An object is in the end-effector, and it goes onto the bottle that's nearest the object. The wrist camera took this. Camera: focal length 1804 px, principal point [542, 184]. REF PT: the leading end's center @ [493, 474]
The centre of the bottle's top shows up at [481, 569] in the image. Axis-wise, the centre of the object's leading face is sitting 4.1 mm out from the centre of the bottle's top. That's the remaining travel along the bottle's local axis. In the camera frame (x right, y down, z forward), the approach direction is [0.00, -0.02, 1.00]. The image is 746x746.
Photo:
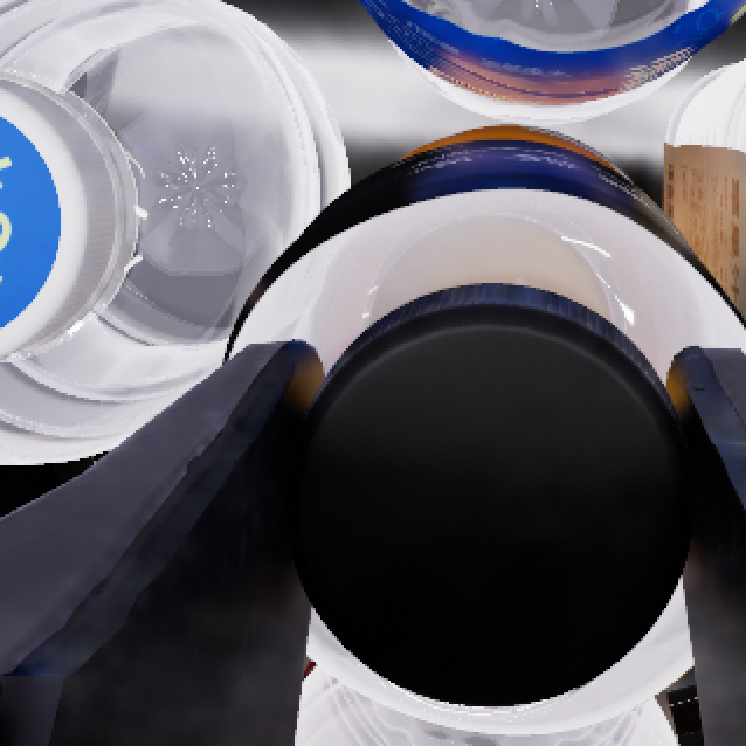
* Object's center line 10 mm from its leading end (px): [489, 506]
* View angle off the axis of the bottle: 14 degrees
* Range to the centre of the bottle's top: 14.8 cm
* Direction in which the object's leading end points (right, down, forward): [0.00, -0.07, 1.00]
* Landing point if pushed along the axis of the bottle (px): [494, 465]
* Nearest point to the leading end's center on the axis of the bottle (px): [479, 582]

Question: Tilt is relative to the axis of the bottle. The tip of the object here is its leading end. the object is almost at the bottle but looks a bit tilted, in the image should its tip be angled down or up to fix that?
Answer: its tip should be angled down.

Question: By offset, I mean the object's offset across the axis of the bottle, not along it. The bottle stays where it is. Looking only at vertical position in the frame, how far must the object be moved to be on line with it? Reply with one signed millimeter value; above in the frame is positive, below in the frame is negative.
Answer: -8.4 mm

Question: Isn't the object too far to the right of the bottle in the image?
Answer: Yes
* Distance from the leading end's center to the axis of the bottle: 8.5 mm
